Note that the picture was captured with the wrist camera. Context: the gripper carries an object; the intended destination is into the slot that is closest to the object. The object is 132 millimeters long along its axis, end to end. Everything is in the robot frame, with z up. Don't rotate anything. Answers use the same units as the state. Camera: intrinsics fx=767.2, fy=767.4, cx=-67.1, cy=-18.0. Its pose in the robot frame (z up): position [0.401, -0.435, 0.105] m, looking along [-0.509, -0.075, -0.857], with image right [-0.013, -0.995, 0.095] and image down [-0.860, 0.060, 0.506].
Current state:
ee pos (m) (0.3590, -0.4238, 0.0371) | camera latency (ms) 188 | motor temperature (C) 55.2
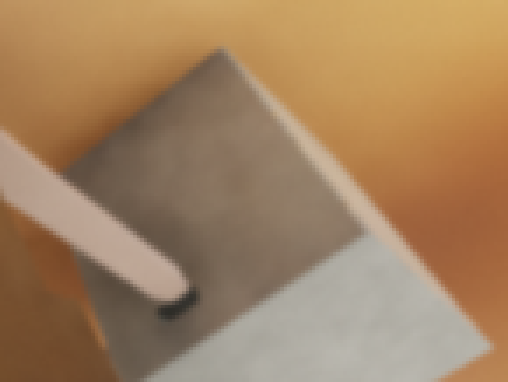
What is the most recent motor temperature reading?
55.2 C
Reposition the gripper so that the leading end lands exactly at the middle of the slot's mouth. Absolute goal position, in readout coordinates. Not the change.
(0.3570, -0.4238, 0.0379)
